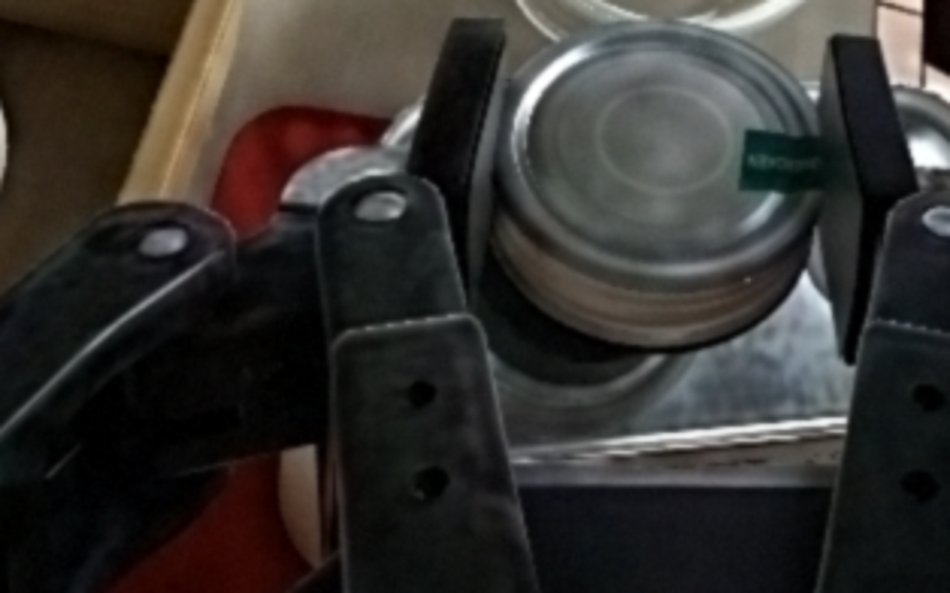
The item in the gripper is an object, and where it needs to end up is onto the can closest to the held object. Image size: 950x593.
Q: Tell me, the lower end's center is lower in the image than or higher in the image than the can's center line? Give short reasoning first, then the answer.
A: Lower end at (651, 206), can at (592, 233)
Gap along the axis ≈ 40.8 mm
Pushed straight on, it lands at (570, 302)
Its miss has a component of 70.8 px down in the image
Scale that way ≈ 6.65 px/mm
Offset = 70.8 / 6.65 = 10.6 mm
So: lower

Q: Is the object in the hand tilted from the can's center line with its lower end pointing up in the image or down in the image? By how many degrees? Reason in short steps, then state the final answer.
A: Lower end at (651, 206)
10 mm back along its center line: (661, 153)
If it were straight, that would be at (675, 178)
The difference has a component of 24.7 px up in the image
At about 7.7 px/mm, that's 24.7 / 7.7 = 3.2 mm
Its tail end leans asin(3.2 / 10) = 19° that way, so its lower end points down in the image
So: down, 19°
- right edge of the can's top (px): (709, 250)
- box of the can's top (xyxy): [468, 116, 708, 363]
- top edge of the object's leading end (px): (658, 84)
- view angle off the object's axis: 40°
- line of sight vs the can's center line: 24°
